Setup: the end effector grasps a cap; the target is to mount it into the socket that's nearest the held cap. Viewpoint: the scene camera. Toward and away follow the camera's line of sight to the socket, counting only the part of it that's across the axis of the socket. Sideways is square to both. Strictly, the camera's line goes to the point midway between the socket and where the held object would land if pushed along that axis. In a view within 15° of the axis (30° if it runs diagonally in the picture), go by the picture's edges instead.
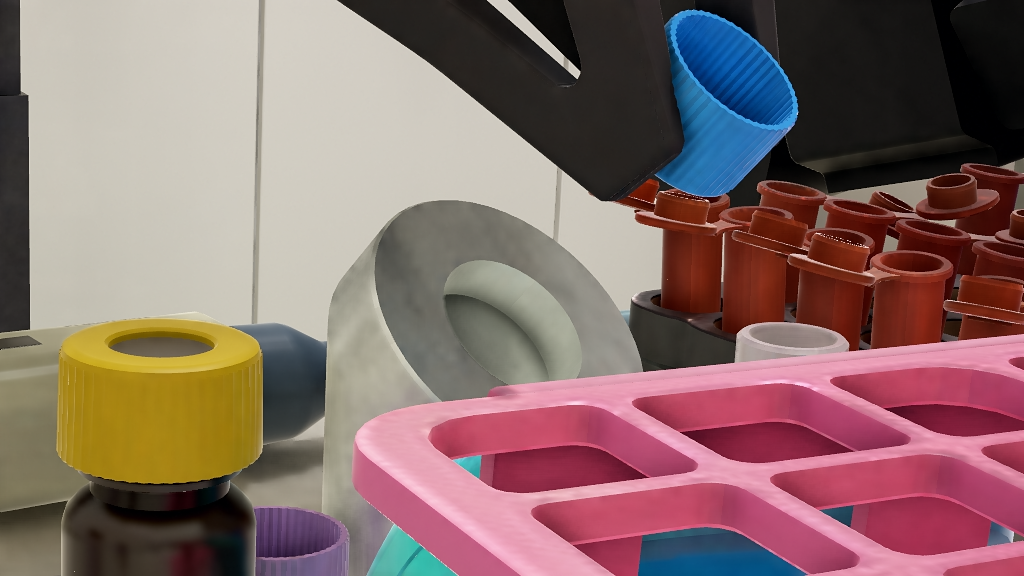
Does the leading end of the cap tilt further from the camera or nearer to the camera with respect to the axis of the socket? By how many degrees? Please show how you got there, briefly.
Leading end at (670, 139)
10 mm back along its center line: (715, 90)
If it were straight, that would be at (715, 90)
The difference has a component of 0.6 px further from the camera
At about 3.73 px/mm, that's 0.6 / 3.73 = 0.2 mm
Its tail end leans asin(0.2 / 10) = 1° that way, so its leading end points nearer to the camera
Final answer: nearer, 1 degree
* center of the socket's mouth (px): (513, 325)
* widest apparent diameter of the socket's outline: 164 px
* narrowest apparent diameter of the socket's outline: 100 px
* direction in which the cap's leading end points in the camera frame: [-0.54, 0.60, 0.59]
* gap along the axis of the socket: 40.6 mm
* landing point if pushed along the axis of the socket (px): (508, 316)
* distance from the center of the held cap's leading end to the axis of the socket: 1.8 mm
